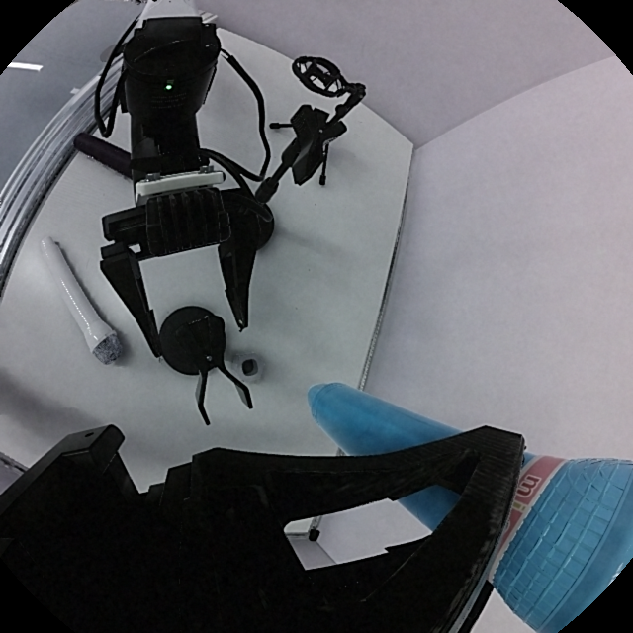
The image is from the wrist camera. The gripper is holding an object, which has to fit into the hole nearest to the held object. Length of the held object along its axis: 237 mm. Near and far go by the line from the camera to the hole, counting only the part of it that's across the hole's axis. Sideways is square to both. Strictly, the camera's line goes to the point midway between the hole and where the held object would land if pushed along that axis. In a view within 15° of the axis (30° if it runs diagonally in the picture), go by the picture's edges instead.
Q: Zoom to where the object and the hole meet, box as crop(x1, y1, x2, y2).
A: crop(190, 310, 390, 510)
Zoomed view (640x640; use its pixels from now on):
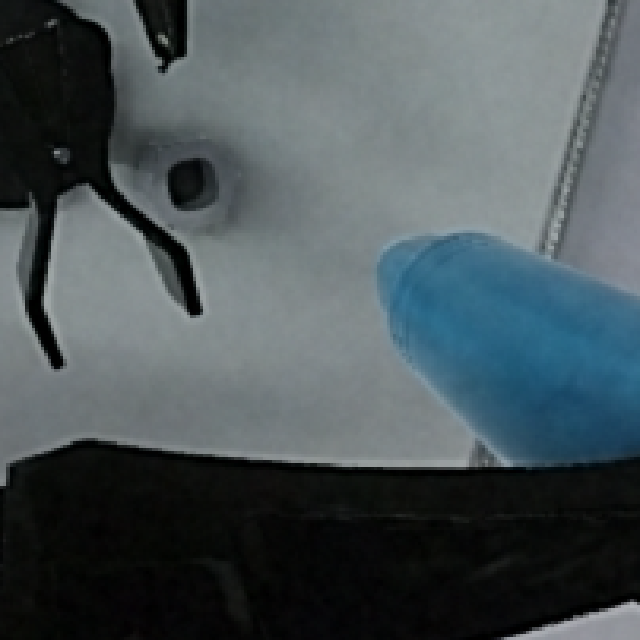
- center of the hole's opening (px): x=192, y=184
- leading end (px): x=406, y=269
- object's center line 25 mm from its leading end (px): x=444, y=295
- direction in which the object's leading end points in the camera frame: [-0.32, 0.04, 0.95]
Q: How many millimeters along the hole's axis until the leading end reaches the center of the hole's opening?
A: Unclear from this far: probably 211 to 256 mm. A closer look would settle it.
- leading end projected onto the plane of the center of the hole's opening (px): x=172, y=169
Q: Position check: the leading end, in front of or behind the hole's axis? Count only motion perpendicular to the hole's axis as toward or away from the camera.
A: in front
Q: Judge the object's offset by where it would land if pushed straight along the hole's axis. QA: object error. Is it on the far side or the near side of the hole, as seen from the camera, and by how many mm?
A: Near side, 13 mm
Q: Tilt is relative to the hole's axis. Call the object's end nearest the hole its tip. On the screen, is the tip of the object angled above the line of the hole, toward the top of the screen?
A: Yes
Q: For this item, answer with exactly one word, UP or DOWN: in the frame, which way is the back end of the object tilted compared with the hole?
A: DOWN
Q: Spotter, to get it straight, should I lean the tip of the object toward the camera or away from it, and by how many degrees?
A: Toward the camera, 8.4°
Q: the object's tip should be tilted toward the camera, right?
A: yes
